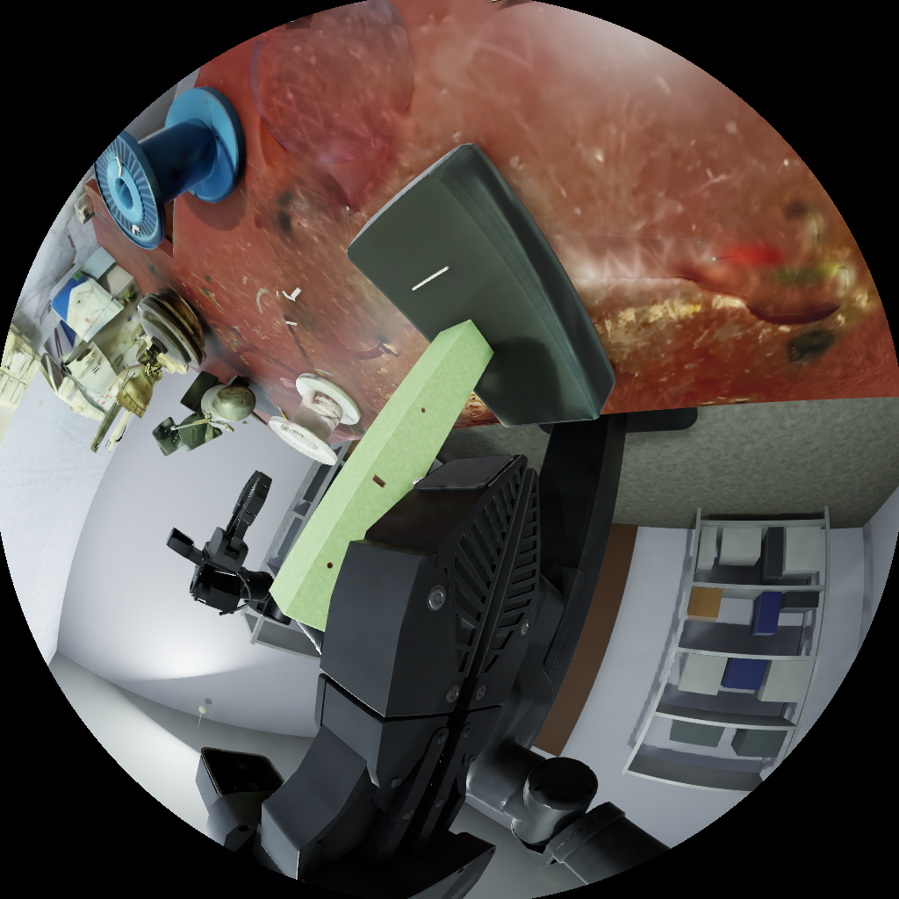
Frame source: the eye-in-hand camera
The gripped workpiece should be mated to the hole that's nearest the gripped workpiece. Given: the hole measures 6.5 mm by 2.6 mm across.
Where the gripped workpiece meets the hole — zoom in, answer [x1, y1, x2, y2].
[370, 440, 470, 540]
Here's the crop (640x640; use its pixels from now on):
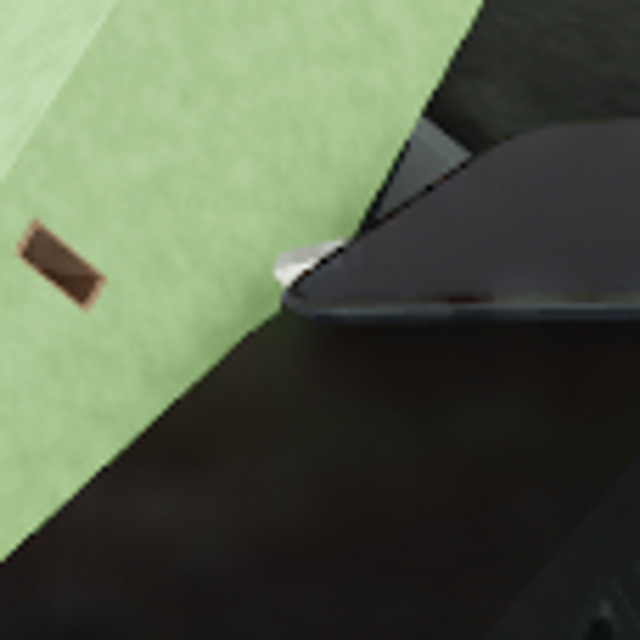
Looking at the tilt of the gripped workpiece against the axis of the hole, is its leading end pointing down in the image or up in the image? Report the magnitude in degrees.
Unclear from this view: probably between 3.0° down and 37.0° down. I'd look again from closer, or from another side.
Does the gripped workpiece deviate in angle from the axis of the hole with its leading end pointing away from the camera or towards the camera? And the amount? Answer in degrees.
Can't tell exactly from this view: somewhere between 34.0° towards and 0.0°. A closer look or another angle would help.
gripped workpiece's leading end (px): (300, 291)
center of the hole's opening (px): (61, 266)
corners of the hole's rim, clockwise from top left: (38, 224), (101, 276), (83, 306), (19, 255)
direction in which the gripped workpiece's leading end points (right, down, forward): [-0.82, 0.22, 0.53]
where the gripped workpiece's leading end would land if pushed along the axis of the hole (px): (67, 269)
